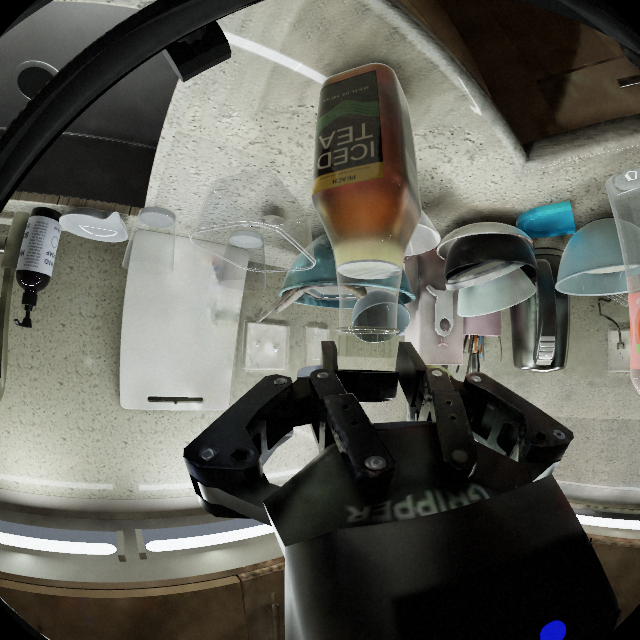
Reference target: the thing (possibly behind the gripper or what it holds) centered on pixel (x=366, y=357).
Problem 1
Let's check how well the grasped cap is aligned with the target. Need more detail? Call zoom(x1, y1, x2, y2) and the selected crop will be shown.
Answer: zoom(310, 310, 440, 440)
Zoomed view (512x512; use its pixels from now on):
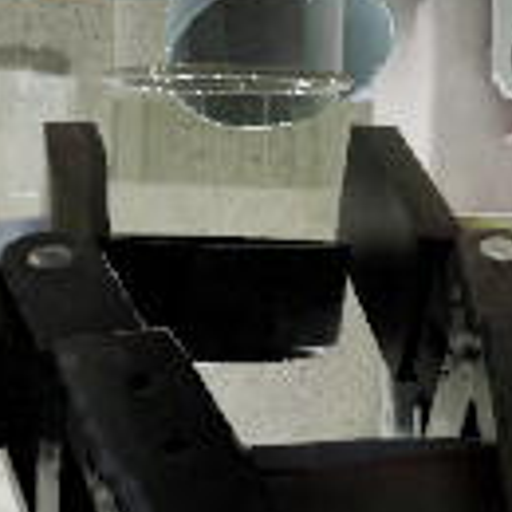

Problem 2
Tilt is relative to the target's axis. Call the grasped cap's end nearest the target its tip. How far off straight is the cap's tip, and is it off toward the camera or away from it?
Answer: 2°, away from the camera

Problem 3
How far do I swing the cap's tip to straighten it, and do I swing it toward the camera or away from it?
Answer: 2°, toward the camera

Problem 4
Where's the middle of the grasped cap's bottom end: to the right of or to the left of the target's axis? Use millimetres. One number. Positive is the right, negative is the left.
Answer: 0

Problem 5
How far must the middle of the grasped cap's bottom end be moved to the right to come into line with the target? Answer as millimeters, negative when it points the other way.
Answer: 0
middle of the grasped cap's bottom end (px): [217, 239]
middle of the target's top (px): [221, 186]
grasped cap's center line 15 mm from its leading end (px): [212, 340]
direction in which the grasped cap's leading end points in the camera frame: [0.05, -0.99, 0.13]
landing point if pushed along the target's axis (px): [219, 186]
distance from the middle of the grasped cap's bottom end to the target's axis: 2 mm
